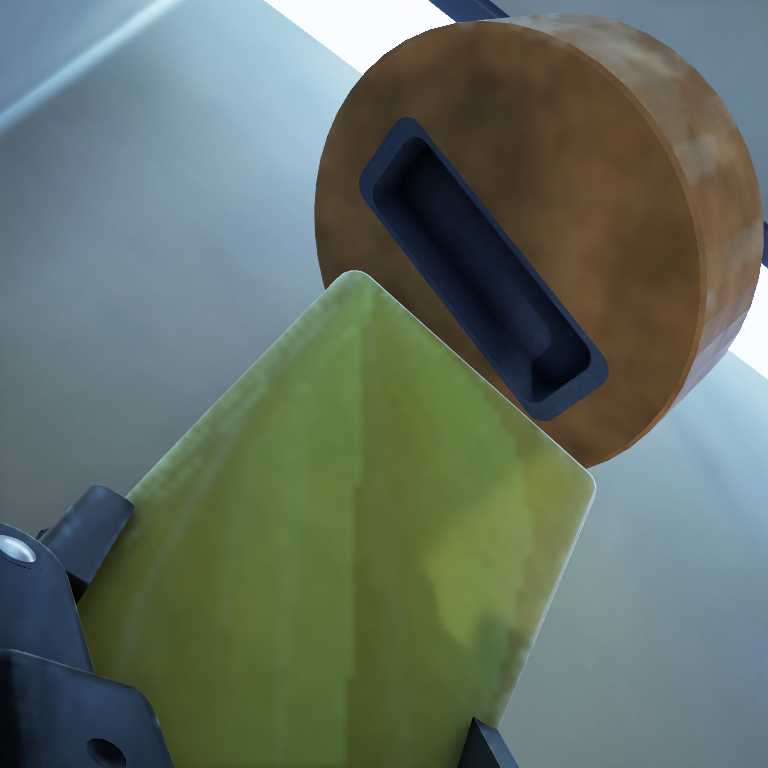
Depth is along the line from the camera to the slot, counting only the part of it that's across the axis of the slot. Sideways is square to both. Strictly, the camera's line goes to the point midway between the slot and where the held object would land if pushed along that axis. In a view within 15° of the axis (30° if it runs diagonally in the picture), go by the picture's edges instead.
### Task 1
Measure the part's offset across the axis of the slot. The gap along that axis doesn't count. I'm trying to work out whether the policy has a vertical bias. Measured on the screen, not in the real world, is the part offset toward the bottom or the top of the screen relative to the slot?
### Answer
Bottom
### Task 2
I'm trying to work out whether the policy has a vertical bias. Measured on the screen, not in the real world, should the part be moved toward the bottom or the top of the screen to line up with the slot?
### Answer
Top
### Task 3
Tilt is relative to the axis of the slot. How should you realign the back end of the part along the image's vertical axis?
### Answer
Tilt it up
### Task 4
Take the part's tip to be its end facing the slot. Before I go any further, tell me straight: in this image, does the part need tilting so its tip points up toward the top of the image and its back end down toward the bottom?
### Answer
No
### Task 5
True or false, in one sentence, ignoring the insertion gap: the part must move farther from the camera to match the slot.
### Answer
True, it must move farther from the camera.
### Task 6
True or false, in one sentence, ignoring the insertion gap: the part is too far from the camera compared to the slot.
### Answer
False, it is not too far from the camera.
